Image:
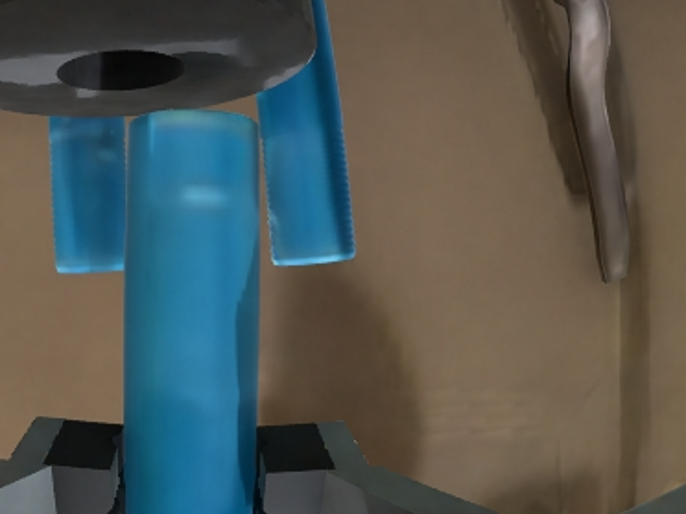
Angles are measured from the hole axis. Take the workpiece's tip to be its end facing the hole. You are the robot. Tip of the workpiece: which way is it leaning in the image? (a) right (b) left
a
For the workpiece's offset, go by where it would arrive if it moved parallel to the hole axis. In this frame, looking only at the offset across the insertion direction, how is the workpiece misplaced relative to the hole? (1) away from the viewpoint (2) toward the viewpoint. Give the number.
2
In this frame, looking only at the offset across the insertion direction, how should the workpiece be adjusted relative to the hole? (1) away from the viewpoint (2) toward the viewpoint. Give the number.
1
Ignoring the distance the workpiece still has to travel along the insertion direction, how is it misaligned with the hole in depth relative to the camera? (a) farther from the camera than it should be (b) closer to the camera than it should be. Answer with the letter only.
b
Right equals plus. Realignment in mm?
-11.7 mm
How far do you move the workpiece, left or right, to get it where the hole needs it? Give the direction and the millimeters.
11.7 mm left
